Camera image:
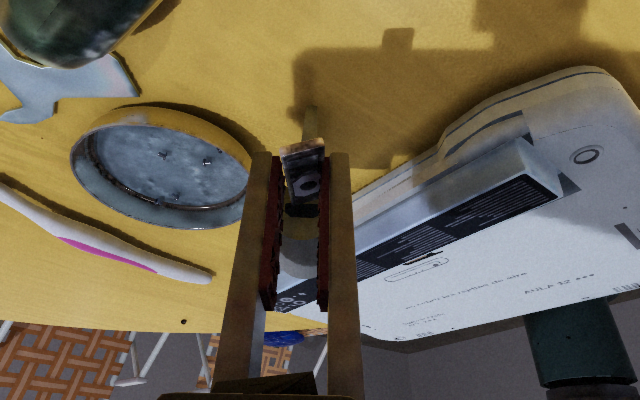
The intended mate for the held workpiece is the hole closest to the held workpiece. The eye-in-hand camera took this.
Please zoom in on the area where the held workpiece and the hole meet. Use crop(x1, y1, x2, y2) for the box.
crop(260, 100, 410, 250)
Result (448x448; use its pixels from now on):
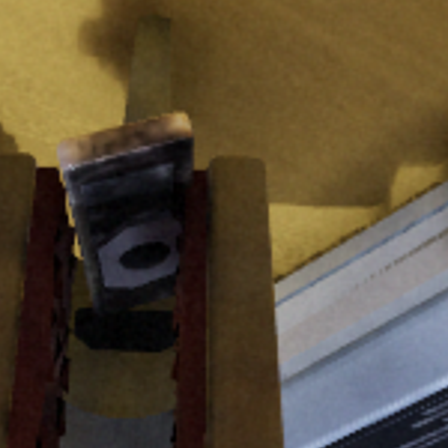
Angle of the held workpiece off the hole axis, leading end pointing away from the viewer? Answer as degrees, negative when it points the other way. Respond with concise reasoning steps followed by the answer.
Leading end at x=140, y=295
30 mm back along its center line: x=131, y=177
If it were straight, that would be at x=134, y=117
The difference has a component of 55.0 px toward the viewer
At about 8.26 px/mm, that's 55.0 / 8.26 = 6.7 mm
Its tail end leans asin(6.7 / 30) = 13° that way, so its leading end points away from the viewer
Answer: 13
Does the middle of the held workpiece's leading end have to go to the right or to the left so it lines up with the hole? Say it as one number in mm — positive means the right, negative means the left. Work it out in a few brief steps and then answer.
Leading end at x=140, y=295, hole at x=128, y=330
Gap along the axis ≈ 7.5 mm
Pushed straight in, it lands at x=141, y=330
Its miss has a component of 13.4 px to the right
Scale that way ≈ 8.34 px/mm
Offset = 13.4 / 8.34 = 1.6 mm
Answer: -1.6
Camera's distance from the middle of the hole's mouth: 14.1 cm
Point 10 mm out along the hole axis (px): x=125, y=282
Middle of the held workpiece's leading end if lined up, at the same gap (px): x=126, y=295
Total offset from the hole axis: 1.6 mm
